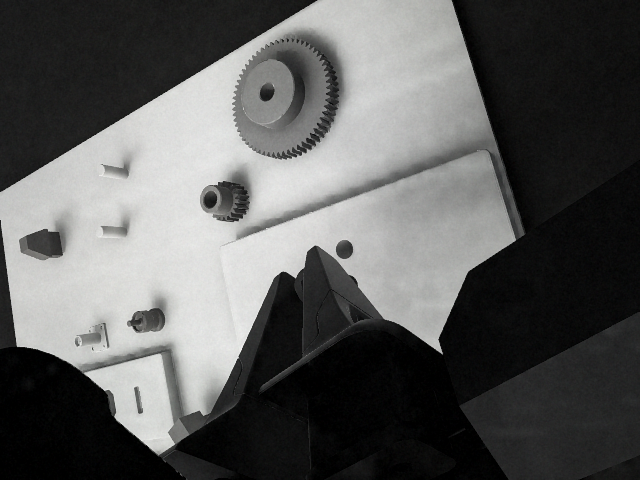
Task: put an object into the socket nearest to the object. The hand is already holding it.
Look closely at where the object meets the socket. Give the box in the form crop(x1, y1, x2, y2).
crop(330, 190, 500, 360)
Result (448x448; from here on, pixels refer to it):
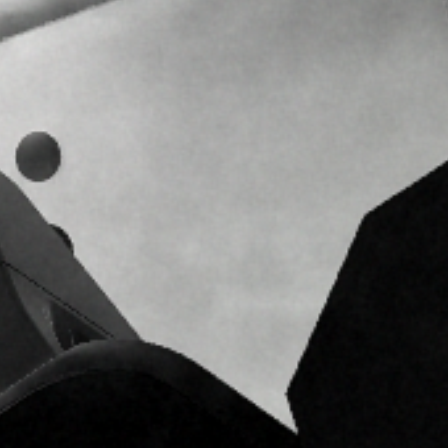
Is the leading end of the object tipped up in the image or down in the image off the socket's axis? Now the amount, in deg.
Can't tell exactly from this view: probably between 5.0 degrees up and 26.0 degrees down. I'd look again from closer, or from another side.
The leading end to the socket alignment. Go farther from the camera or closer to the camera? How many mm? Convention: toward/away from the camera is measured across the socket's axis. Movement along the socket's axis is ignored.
22.0 mm farther
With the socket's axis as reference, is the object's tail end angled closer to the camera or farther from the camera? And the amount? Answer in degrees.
Can't tell exactly from this view: probably between 14.0 degrees closer and 17.0 degrees farther. A closer look or another angle would help.
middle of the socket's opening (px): (37, 156)
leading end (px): (48, 251)
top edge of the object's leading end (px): (48, 223)
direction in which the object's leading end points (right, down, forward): [0.50, 0.09, 0.86]
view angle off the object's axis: 26.6 degrees
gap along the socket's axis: 41.4 mm
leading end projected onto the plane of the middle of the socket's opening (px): (155, 239)
